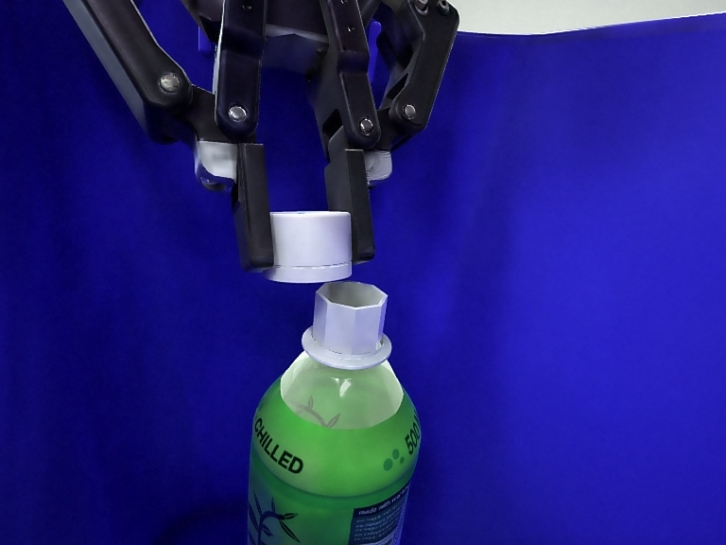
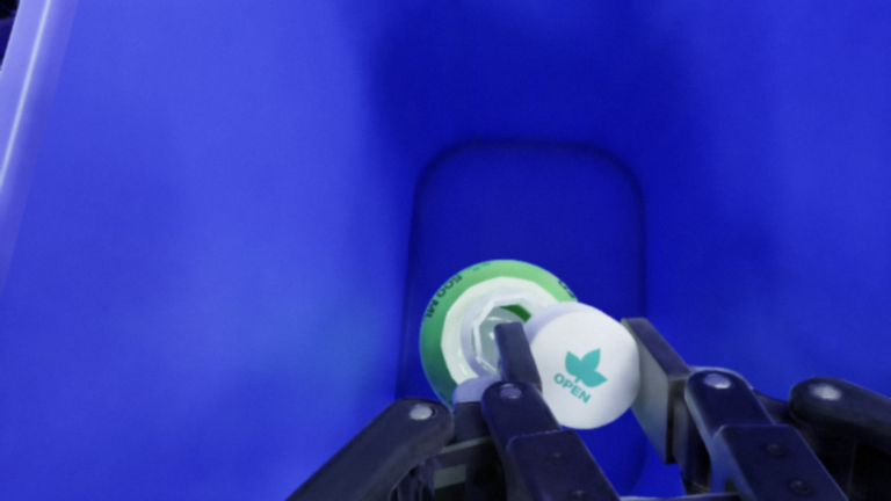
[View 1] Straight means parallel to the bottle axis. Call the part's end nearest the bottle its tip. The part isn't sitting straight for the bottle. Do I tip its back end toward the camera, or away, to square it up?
Toward

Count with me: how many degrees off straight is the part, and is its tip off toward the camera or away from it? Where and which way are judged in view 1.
10.7 degrees, toward the camera.

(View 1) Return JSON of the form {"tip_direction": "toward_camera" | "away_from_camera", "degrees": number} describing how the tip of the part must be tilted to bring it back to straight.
{"tip_direction": "away_from_camera", "degrees": 10.7}

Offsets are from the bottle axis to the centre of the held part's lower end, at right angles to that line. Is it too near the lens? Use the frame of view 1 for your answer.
No

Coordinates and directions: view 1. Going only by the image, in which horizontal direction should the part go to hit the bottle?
Rightward

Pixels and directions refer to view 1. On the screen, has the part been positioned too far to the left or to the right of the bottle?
It has been positioned too far to the left.

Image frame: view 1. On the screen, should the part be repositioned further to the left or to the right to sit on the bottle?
It should be repositioned further to the right.

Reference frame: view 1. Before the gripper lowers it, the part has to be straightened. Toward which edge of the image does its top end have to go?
Right
